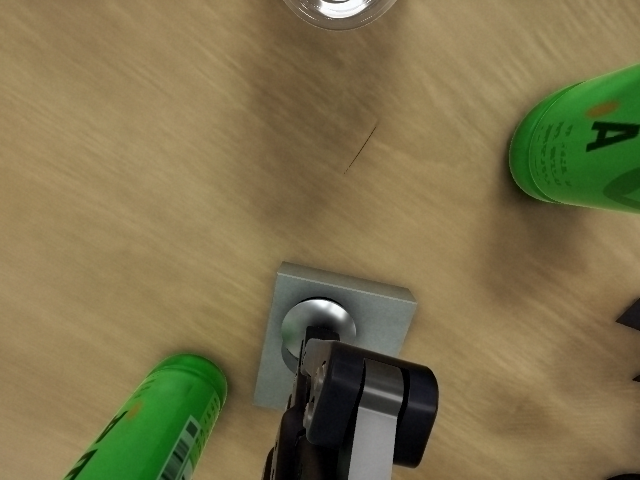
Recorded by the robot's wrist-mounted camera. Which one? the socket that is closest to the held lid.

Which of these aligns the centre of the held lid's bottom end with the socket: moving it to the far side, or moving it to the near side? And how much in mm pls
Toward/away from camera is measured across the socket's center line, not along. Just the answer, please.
far side, 24 mm

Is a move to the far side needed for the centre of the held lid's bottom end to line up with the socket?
yes

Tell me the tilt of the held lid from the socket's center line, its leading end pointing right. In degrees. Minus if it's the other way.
-1
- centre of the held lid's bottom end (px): (318, 325)
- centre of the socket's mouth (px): (317, 352)
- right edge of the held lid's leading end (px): (351, 327)
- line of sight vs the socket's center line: 41 deg
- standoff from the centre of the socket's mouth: 1 mm
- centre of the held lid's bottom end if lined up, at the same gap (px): (317, 353)
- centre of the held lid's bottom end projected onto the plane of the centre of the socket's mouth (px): (318, 324)
